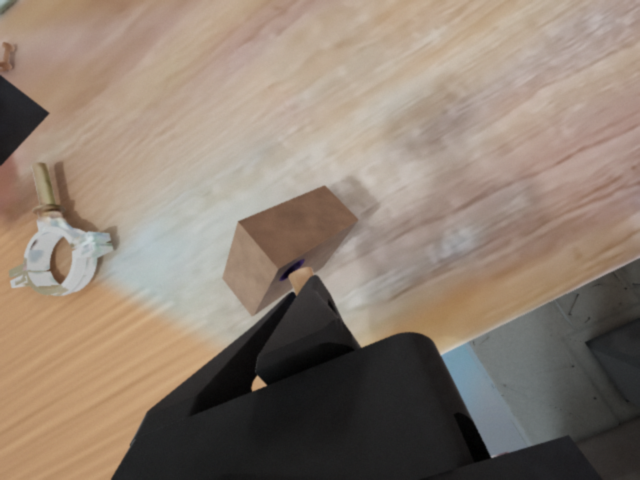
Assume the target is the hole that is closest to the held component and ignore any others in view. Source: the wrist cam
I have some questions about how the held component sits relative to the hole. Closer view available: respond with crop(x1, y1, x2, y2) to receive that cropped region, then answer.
crop(260, 200, 360, 300)
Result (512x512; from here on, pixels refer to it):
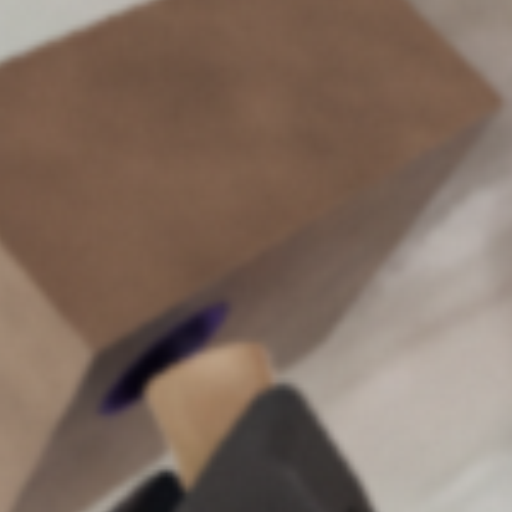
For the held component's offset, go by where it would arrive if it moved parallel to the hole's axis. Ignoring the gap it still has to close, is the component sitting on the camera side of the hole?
Yes
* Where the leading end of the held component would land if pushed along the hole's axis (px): x=172, y=331
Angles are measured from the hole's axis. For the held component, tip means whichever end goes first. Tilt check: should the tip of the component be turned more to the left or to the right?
left
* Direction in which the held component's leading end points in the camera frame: [-0.36, -0.88, 0.32]
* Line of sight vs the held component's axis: 76 degrees
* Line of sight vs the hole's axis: 78 degrees
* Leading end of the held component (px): x=205, y=369
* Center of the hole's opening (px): x=165, y=359
